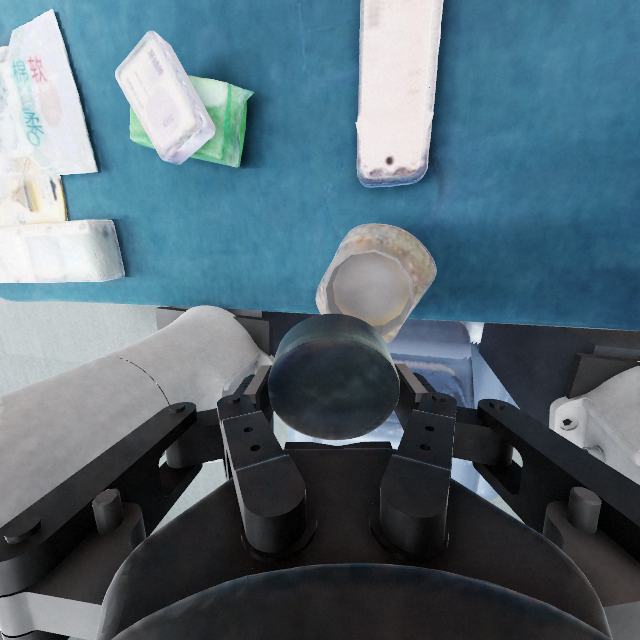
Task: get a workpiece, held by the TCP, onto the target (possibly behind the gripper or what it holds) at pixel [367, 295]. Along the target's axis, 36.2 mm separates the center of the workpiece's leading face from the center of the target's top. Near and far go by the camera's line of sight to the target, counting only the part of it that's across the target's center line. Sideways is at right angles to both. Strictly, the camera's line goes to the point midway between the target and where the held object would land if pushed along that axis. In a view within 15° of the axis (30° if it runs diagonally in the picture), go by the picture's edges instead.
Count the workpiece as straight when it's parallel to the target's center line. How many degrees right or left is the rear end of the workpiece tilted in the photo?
17° right.
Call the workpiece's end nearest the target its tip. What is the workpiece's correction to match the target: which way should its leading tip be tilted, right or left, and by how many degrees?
Right, 17 degrees
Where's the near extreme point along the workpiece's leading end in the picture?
(359, 318)
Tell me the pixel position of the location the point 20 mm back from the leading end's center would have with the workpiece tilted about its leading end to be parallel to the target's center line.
(323, 381)
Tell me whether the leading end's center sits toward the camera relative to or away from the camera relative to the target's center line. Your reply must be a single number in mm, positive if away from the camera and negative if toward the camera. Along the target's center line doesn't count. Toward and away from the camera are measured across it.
34.5
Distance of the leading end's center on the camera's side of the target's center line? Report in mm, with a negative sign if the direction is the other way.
-34.5
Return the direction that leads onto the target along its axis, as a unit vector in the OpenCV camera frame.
[0.25, -0.26, 0.93]
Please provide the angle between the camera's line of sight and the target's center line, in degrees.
12°
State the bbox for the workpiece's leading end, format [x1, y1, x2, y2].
[275, 313, 389, 407]
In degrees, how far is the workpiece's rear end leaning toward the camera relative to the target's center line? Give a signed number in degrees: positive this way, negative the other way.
-5
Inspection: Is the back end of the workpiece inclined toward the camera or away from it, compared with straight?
The back end is inclined 5° away from the camera.
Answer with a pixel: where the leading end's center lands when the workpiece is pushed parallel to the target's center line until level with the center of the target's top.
(344, 342)
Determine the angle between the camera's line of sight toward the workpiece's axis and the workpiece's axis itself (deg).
35°
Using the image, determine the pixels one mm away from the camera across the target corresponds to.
1.6
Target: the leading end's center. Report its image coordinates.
(332, 364)
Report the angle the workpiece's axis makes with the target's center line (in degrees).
17°
